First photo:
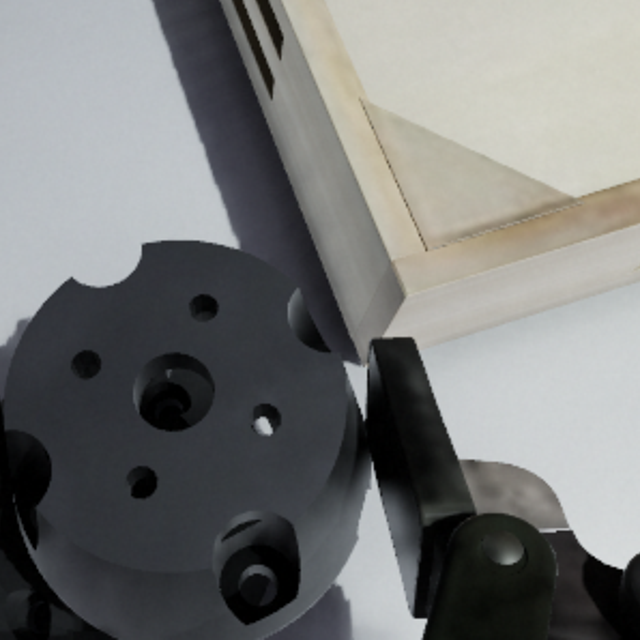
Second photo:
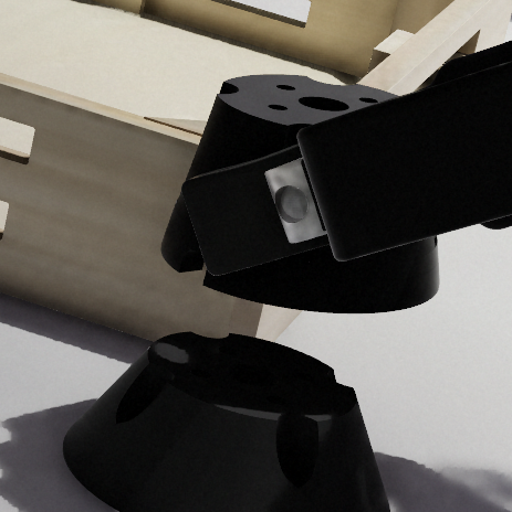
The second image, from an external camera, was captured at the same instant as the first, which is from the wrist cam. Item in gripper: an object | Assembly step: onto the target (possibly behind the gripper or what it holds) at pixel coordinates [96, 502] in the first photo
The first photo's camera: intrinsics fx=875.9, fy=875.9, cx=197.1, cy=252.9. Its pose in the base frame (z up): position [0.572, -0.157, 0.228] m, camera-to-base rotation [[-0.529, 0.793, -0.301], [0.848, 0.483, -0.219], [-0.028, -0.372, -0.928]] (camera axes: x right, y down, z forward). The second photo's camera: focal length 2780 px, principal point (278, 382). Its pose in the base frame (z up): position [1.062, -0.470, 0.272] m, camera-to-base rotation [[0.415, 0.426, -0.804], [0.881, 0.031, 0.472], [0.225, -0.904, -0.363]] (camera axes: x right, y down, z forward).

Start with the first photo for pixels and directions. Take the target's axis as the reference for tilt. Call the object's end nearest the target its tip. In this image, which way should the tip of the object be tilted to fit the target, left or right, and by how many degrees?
Left, 2 degrees

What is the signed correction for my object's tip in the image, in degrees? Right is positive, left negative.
-2°

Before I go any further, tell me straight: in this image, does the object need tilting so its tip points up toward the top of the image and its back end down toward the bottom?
Yes

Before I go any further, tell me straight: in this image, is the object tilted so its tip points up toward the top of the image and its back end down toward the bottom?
No

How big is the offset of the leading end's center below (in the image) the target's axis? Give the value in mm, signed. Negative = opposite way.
-5.1

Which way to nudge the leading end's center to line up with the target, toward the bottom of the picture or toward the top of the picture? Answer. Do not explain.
down
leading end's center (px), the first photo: (190, 458)
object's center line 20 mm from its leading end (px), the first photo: (182, 426)
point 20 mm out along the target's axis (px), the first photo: (81, 489)
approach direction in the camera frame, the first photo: [0.03, 0.37, 0.93]
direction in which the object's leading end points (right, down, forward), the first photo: [0.05, 0.46, 0.89]
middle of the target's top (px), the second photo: (252, 375)
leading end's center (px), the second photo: (300, 265)
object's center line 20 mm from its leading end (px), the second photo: (312, 179)
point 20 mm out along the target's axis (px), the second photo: (272, 291)
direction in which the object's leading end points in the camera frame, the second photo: [-0.13, 0.93, 0.34]
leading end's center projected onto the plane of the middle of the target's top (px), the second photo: (279, 350)
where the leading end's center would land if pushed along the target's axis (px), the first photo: (194, 474)

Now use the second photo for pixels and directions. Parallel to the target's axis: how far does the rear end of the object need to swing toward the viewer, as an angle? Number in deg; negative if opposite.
1

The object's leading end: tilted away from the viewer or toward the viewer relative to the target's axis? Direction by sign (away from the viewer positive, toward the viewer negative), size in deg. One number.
-1
